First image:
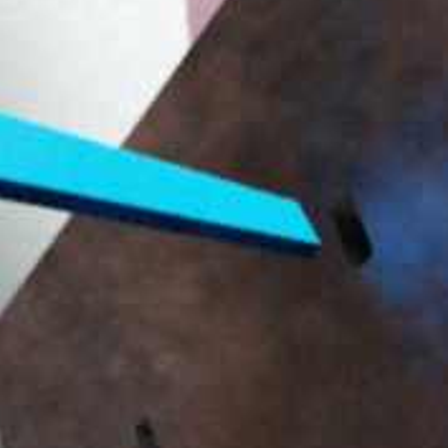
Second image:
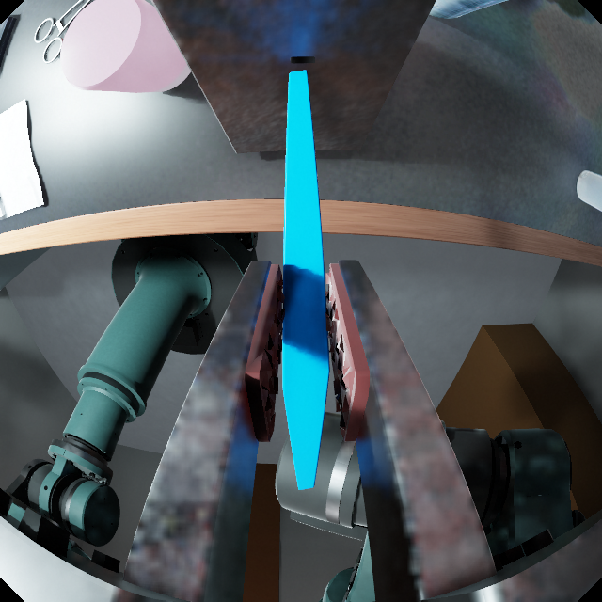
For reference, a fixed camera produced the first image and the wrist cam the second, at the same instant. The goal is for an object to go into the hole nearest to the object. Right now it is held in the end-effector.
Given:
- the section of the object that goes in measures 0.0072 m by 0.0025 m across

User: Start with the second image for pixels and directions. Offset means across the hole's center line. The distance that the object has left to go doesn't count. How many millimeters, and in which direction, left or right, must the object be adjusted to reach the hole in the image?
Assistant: 1.6 mm, right
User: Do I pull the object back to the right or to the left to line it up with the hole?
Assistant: right
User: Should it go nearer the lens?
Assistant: Yes
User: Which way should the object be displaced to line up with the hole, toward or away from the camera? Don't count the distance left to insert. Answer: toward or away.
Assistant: toward
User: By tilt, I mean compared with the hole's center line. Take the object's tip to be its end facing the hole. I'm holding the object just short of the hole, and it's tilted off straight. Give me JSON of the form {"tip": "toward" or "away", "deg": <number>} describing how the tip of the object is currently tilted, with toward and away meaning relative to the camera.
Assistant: {"tip": "away", "deg": 2.2}
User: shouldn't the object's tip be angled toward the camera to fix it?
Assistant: yes
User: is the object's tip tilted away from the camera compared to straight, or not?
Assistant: yes
